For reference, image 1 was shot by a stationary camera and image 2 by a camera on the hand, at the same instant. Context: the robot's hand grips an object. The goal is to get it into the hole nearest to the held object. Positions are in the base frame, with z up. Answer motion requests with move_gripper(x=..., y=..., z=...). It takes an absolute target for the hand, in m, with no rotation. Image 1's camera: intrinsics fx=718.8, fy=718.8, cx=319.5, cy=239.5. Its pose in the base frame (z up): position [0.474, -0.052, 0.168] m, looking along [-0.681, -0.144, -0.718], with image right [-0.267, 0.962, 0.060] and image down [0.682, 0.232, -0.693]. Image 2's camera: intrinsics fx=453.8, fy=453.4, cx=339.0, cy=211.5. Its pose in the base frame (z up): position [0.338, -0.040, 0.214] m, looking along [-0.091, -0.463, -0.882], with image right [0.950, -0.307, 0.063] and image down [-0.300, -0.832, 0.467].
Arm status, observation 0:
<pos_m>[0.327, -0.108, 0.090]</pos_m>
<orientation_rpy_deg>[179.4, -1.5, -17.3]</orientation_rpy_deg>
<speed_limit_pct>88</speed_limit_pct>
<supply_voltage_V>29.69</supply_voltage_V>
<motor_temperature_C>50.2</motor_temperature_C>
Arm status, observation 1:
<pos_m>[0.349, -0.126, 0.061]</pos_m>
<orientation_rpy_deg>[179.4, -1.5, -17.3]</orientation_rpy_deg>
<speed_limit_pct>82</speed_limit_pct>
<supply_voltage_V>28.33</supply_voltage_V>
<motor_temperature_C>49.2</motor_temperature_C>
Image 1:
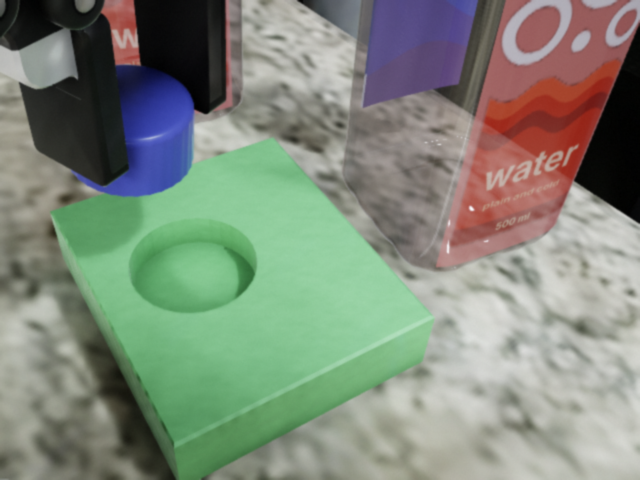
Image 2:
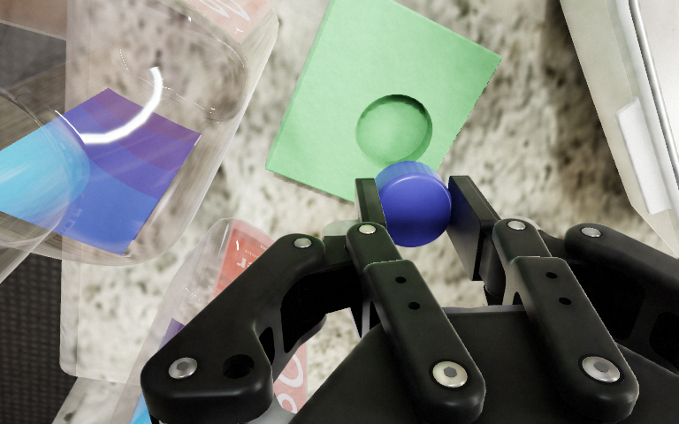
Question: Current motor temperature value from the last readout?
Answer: 49.2 C
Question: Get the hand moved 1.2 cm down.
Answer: move_gripper(x=0.349, y=-0.126, z=0.049)
